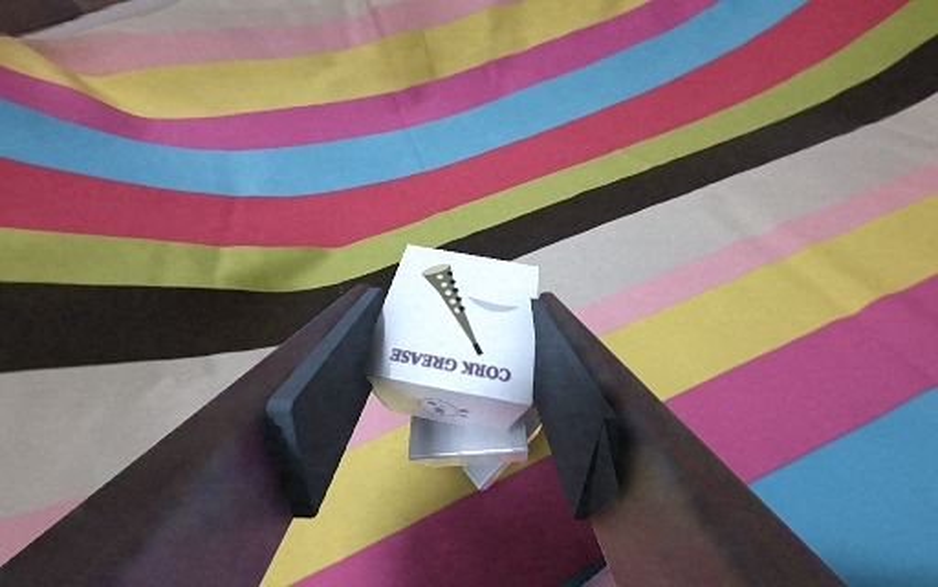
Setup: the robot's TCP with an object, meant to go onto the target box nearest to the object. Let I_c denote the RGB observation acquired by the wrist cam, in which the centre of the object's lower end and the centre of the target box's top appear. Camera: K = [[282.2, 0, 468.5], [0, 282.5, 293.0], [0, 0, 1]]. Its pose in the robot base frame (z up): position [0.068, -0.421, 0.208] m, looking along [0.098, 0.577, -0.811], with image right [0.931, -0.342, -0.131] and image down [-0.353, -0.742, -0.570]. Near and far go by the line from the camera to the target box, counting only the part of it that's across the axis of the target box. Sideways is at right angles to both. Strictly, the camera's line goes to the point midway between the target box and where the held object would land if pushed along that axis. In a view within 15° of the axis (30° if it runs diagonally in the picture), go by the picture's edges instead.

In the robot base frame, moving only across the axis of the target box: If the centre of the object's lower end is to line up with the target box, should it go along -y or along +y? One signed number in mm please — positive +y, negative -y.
-6.7
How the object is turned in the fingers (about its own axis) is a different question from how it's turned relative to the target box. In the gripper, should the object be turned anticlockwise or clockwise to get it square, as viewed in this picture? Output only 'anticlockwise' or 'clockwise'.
anticlockwise
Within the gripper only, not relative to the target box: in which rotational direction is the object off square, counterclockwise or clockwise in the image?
Clockwise
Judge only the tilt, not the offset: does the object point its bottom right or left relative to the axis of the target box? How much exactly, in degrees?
left, 10°
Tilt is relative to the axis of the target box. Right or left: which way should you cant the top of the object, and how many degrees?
Left, 10 degrees
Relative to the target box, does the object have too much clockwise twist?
Yes.
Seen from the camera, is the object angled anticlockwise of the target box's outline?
No
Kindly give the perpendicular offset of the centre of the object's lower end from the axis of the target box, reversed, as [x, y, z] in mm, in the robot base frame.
[0.1, -6.7, 0.0]
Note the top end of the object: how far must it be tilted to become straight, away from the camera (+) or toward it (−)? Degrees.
5°
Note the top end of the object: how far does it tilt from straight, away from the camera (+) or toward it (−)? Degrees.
-5°
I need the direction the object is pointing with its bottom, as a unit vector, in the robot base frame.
[-0.18, 0.07, -0.98]
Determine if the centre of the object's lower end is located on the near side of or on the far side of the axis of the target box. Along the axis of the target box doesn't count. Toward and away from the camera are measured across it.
far side
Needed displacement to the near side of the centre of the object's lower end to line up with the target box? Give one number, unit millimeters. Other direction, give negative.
+6.7
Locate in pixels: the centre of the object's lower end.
(456, 366)
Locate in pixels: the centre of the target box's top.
(464, 386)
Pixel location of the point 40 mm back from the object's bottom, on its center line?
(460, 309)
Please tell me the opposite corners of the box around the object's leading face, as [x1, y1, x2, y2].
[386, 311, 513, 434]
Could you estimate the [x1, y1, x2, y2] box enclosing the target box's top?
[406, 326, 529, 460]
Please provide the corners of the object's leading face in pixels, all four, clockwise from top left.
(419, 311), (513, 329), (503, 434), (386, 411)
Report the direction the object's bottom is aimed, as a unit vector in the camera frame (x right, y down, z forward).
[-0.06, 0.57, 0.82]
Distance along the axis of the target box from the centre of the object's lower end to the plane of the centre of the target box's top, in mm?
4.3 mm
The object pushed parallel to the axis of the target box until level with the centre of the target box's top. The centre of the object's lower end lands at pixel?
(458, 370)
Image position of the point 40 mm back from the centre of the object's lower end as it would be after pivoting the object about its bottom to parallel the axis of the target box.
(430, 309)
